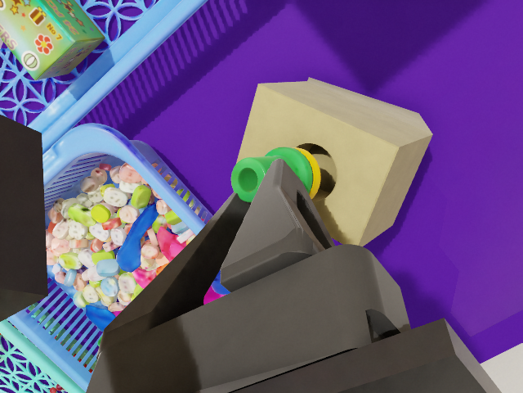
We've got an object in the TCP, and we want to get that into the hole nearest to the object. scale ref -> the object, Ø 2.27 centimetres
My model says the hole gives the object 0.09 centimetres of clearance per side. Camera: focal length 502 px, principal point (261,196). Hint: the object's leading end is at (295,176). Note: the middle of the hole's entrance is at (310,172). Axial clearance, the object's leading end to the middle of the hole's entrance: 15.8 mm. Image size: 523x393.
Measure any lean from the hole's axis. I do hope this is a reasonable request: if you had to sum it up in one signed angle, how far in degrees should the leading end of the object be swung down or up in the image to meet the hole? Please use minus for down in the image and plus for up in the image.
+8°
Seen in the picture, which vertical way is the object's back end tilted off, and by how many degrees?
Up, 8°
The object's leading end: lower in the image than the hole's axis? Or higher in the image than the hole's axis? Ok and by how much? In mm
0 mm
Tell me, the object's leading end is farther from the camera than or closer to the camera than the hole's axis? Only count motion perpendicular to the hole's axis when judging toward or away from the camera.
closer
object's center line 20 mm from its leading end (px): (266,178)
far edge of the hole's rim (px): (286,180)
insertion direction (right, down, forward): [0.56, -0.21, 0.80]
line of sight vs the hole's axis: 31°
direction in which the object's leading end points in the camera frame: [0.58, -0.07, 0.81]
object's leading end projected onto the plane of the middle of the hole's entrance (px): (315,170)
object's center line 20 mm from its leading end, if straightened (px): (267,186)
